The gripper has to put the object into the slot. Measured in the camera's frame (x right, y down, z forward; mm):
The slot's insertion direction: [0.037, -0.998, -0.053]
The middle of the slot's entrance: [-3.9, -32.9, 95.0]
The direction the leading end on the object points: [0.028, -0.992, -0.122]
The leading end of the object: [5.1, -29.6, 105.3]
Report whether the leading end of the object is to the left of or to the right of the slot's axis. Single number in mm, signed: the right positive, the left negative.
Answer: 9
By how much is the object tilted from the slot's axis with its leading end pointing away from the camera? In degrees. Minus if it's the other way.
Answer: -4
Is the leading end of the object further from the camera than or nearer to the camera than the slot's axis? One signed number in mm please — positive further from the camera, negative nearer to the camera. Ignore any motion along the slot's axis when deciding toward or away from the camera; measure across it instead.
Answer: 10
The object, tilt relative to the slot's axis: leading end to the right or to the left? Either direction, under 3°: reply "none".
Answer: none
